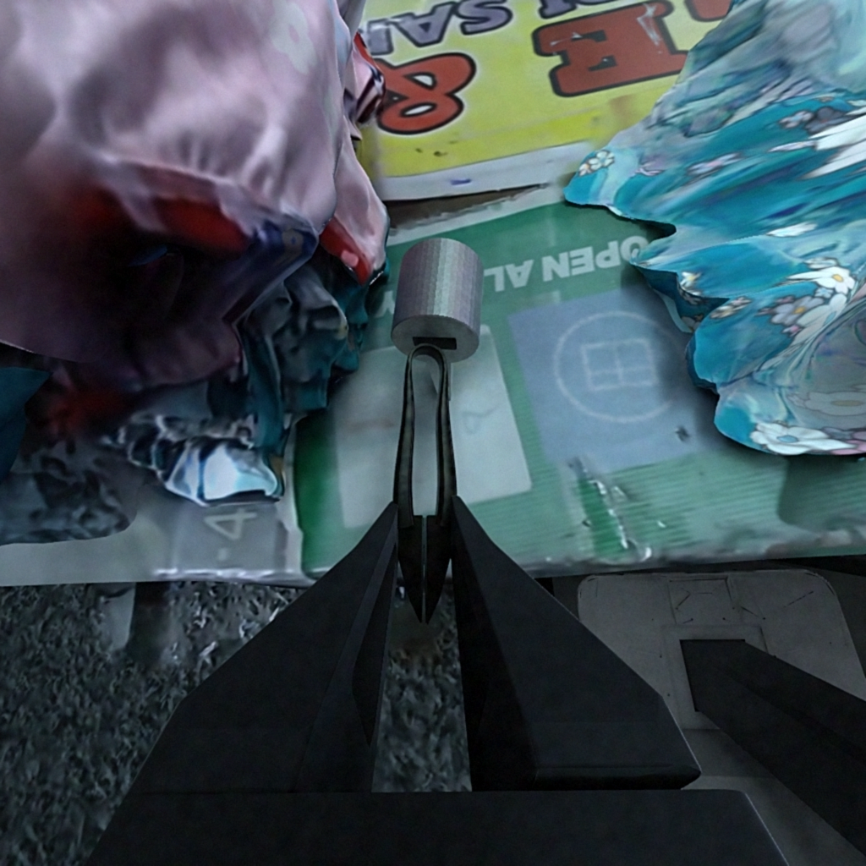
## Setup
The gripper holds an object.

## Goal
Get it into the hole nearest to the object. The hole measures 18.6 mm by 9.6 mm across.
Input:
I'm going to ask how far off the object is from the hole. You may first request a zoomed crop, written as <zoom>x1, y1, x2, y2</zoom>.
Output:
<zoom>340, 300, 520, 480</zoom>
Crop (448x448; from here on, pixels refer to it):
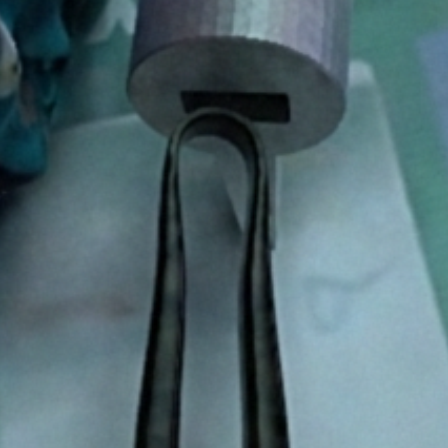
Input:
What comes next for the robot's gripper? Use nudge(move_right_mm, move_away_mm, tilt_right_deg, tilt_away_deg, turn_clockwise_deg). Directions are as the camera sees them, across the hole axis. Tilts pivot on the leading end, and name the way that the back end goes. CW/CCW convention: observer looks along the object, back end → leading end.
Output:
nudge(3.5, -0.8, -5, 0, -17)
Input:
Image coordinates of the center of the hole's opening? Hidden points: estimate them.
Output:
(235, 107)
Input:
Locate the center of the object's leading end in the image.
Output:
(214, 117)
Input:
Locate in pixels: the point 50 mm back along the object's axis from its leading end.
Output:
(212, 407)
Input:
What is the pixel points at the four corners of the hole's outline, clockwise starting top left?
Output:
(177, 90), (289, 93), (290, 123), (187, 120)
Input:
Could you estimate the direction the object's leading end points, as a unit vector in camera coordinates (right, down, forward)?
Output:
[0.00, -0.97, 0.23]
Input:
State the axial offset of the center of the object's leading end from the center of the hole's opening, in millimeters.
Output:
2 mm
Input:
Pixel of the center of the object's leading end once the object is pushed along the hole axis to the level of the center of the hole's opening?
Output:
(215, 107)
